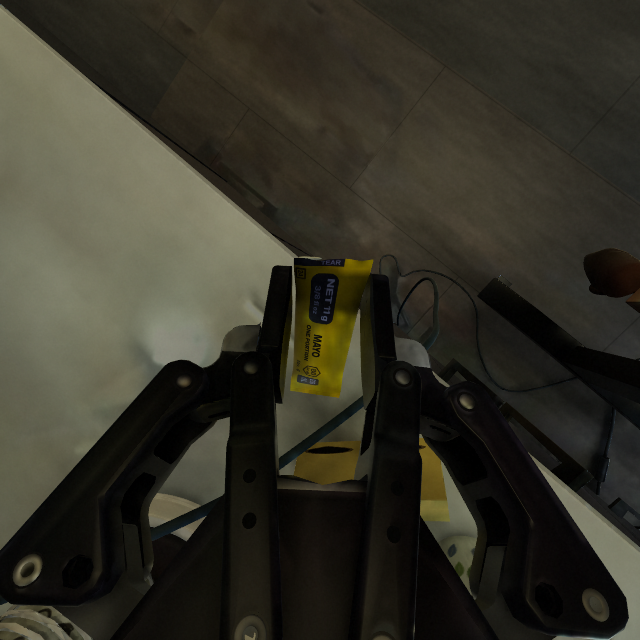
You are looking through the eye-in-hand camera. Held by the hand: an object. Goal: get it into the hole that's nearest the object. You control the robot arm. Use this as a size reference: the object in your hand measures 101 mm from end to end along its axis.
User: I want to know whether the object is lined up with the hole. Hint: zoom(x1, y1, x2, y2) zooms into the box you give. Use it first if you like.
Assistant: zoom(150, 200, 420, 470)
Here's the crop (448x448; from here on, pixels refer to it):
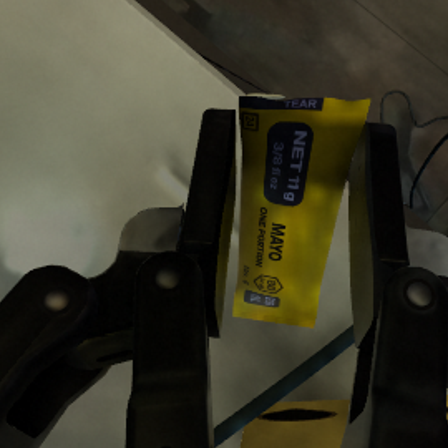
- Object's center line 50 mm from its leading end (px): [285, 234]
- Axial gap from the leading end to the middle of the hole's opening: 57 mm
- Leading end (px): [273, 321]
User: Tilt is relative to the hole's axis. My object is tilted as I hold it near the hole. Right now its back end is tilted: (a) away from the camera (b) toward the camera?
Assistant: b
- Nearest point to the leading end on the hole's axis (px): [254, 323]
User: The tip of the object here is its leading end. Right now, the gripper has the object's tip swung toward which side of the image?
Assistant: Left
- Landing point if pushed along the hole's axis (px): [312, 413]
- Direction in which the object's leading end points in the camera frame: [-0.08, 0.67, 0.74]
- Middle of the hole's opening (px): [296, 414]
